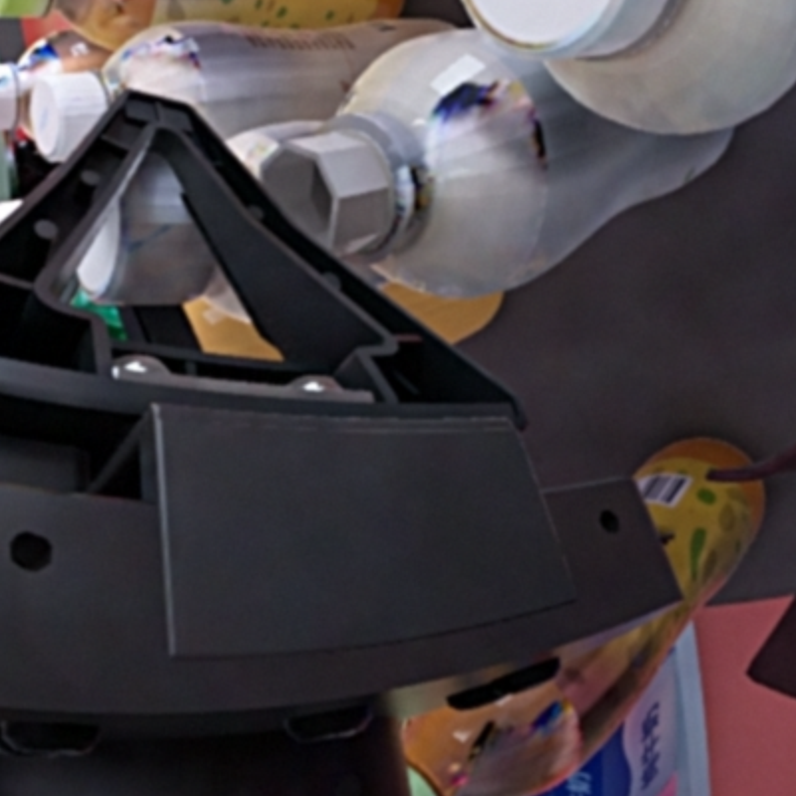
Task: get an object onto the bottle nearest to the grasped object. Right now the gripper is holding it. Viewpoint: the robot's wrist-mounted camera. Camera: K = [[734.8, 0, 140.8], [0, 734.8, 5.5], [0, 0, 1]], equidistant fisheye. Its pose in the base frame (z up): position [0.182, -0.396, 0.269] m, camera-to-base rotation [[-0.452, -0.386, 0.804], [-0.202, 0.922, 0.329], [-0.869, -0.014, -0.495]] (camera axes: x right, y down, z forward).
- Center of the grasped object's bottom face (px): x=185, y=220
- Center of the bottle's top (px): x=294, y=202
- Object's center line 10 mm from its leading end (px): x=135, y=220
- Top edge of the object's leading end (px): x=183, y=139
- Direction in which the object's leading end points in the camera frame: [0.93, 0.12, 0.36]
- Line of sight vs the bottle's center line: 50°
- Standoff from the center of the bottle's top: 23.2 mm
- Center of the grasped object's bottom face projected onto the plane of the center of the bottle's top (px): x=281, y=203
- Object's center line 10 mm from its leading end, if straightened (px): x=138, y=228

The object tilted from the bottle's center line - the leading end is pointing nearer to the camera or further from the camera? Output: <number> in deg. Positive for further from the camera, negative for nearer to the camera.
-6

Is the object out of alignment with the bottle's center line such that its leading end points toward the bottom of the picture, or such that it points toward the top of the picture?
Down

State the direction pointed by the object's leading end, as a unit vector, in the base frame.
[-0.18, 0.04, -0.98]

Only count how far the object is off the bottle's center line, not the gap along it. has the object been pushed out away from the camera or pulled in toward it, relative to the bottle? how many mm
pushed out away from the camera, 3.9 mm

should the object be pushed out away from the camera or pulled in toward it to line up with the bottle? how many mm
pulled in toward the camera, 3.9 mm

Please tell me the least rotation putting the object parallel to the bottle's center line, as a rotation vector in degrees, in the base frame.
[-2, -10, 0]

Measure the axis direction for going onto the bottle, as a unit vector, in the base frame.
[0.00, 0.00, -1.00]
